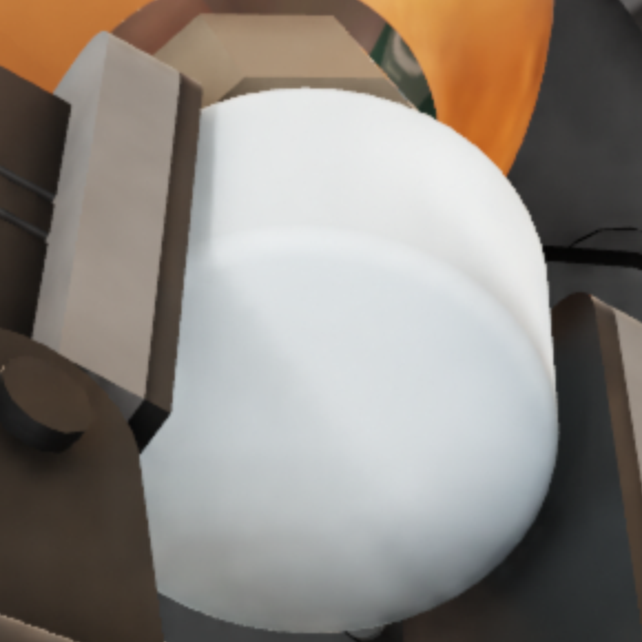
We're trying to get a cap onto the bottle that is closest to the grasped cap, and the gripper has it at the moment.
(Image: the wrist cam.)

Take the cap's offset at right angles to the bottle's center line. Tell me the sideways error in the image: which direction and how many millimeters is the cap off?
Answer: Left, 1.0 mm
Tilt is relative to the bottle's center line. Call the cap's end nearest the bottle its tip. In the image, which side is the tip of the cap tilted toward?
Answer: Right
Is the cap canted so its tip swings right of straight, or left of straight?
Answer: Right
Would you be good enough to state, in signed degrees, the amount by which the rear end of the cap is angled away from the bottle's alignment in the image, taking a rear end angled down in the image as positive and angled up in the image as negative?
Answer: +11°
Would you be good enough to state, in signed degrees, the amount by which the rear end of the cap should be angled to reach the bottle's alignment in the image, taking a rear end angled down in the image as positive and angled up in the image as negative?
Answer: -11°
